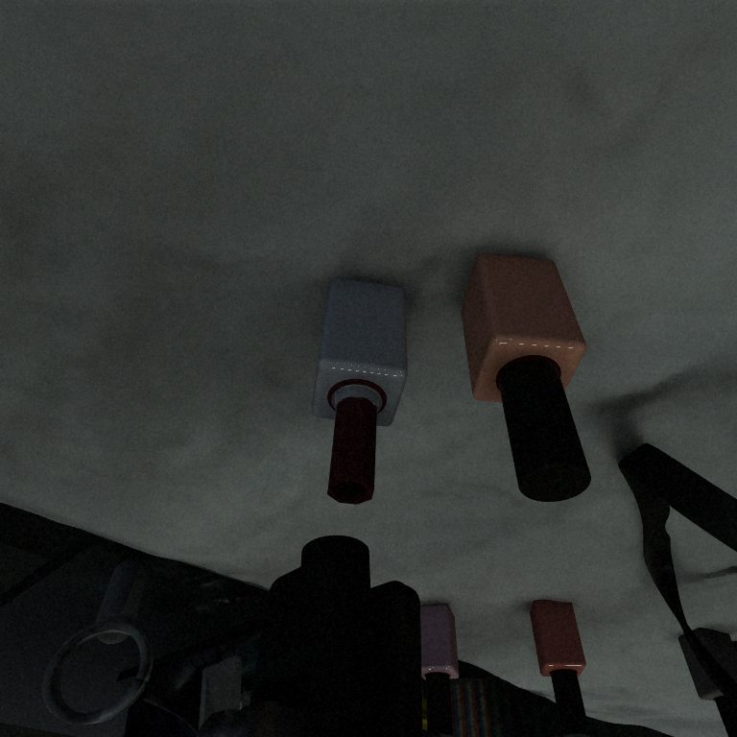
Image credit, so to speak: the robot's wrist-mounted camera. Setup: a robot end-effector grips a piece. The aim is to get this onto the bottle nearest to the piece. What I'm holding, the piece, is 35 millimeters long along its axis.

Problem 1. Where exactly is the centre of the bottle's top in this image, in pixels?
(350,492)
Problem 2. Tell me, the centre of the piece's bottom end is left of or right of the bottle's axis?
left
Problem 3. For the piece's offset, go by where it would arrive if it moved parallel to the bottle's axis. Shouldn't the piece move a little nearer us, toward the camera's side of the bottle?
Yes
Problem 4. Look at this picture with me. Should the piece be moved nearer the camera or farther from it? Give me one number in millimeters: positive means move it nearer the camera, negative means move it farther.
+5 mm
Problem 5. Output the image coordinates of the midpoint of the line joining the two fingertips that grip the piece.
(343,588)
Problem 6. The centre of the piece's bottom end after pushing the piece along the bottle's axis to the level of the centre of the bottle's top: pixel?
(339,501)
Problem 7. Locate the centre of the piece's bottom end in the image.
(335,551)
